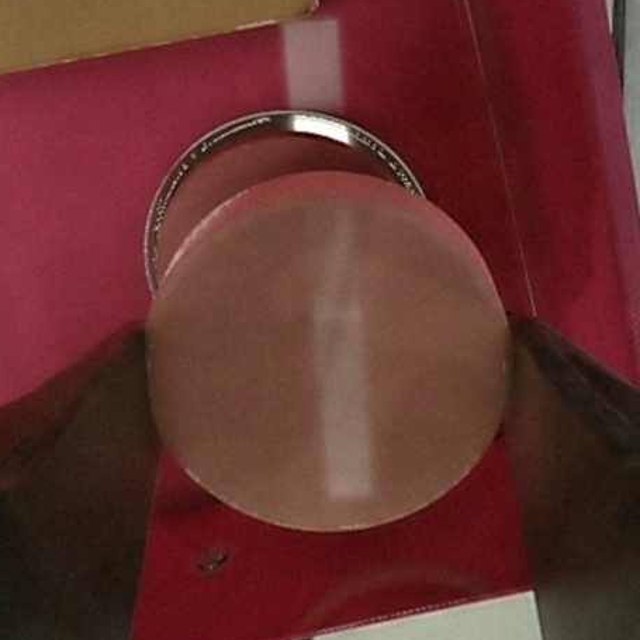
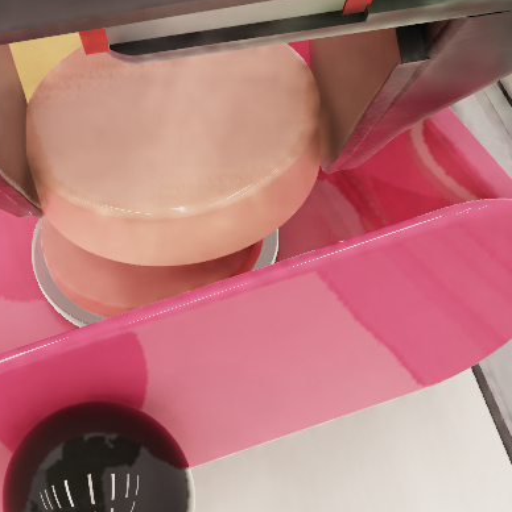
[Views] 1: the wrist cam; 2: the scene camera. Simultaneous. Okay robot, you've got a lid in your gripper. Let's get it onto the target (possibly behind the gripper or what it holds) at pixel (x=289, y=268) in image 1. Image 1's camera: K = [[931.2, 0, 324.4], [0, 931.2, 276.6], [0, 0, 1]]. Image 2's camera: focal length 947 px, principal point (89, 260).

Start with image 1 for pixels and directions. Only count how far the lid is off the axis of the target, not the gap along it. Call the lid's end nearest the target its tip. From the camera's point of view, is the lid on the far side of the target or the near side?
The far side
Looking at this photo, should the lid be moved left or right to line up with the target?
It should be moved left.
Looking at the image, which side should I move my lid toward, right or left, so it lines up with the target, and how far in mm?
Left, 7.5 mm
